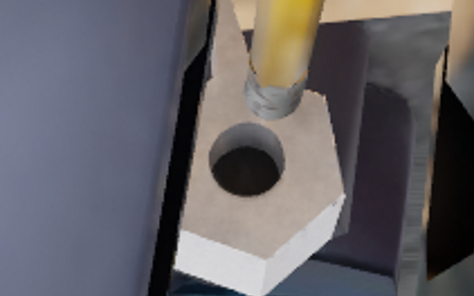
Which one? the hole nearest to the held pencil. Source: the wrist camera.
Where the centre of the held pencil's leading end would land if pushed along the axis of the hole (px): (262, 173)
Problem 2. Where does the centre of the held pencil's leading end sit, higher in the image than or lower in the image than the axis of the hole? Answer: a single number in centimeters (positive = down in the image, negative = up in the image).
0.21
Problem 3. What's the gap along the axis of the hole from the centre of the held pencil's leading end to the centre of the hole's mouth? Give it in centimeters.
Hard to tell when looking along the axis: probably 3.70 to 6.40 cm. A side view would help.
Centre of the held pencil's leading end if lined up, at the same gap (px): (254, 76)
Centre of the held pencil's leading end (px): (272, 92)
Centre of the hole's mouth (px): (247, 159)
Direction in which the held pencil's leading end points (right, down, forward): [-0.07, 0.38, 0.92]
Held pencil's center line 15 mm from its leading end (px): (279, 58)
